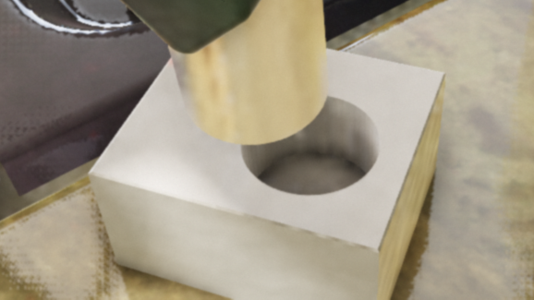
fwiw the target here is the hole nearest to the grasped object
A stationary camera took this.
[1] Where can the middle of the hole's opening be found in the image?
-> (310, 142)

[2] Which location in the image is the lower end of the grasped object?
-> (255, 89)

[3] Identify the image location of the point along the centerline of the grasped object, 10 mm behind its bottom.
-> (250, 57)

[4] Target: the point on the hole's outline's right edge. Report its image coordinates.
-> (379, 137)

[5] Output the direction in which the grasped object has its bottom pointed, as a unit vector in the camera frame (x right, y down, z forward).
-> [0.07, 0.63, 0.77]

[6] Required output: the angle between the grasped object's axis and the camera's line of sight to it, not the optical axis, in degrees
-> 43

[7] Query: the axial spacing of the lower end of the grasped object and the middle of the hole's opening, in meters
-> 0.035

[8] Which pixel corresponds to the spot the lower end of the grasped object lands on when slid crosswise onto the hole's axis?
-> (305, 37)

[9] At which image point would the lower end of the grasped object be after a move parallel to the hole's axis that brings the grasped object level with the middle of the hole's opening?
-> (266, 194)

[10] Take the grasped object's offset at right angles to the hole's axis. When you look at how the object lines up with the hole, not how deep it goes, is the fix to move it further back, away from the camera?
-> Yes

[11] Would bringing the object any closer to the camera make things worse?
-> Yes

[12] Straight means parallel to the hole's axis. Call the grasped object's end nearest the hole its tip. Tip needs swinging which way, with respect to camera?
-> Toward the camera.

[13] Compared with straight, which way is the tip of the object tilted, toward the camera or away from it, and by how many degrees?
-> Away from the camera, 5°

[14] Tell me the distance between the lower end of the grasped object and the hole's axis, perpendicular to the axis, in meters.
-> 0.020
